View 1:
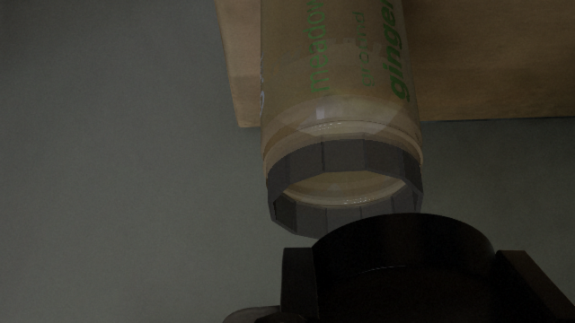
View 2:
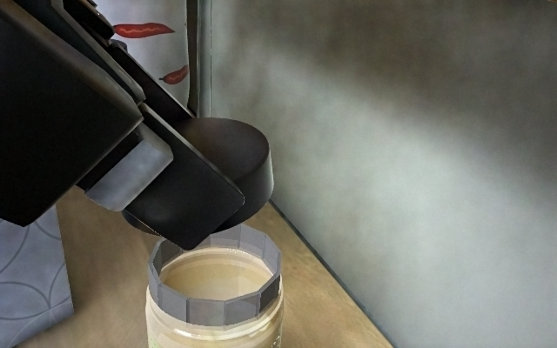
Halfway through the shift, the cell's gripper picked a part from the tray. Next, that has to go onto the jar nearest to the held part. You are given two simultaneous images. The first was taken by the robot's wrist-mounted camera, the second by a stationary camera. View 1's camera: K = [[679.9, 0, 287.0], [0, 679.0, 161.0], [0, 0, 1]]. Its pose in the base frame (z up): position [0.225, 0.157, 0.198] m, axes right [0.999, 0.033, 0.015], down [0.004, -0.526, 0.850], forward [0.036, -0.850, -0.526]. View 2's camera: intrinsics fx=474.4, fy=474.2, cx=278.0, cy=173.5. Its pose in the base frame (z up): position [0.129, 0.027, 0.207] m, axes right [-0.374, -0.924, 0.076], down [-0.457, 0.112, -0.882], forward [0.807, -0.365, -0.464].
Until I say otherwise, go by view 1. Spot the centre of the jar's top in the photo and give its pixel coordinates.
[345, 207]
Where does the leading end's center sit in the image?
[396, 268]
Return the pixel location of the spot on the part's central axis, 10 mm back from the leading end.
[401, 303]
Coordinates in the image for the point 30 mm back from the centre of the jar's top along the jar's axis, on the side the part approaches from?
[352, 313]
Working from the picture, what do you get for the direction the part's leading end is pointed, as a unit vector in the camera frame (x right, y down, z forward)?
[0.00, -0.76, 0.65]
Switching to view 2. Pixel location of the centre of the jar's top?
[216, 257]
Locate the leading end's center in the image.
[197, 189]
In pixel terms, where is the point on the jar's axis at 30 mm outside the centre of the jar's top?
[218, 175]
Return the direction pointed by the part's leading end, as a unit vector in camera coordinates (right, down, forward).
[0.06, 0.84, 0.53]
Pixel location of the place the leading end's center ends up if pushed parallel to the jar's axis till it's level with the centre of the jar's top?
[198, 238]
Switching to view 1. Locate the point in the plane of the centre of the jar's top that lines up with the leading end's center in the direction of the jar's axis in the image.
[389, 202]
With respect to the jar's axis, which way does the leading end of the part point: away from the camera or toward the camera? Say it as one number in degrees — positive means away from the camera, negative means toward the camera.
9.0
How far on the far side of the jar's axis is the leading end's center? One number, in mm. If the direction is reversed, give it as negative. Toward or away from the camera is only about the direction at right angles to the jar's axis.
-1
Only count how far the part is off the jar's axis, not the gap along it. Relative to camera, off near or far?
Near
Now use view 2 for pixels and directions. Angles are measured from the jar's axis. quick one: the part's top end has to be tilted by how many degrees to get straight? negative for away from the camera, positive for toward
-3.4°
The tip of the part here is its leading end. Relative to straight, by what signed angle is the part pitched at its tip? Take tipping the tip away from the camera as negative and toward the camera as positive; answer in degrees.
-3.4°
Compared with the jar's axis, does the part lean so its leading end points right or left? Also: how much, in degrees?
right, 8.3°
